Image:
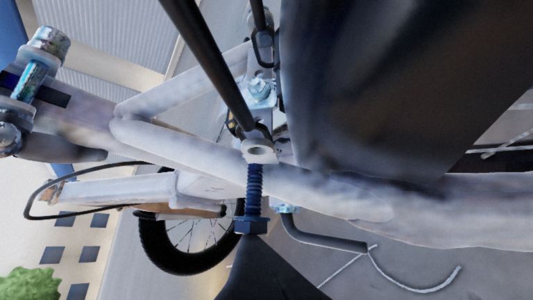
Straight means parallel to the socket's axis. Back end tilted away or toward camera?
away
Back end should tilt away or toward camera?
toward
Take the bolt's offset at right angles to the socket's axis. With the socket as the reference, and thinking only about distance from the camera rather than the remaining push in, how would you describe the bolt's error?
Closer to the camera than the target
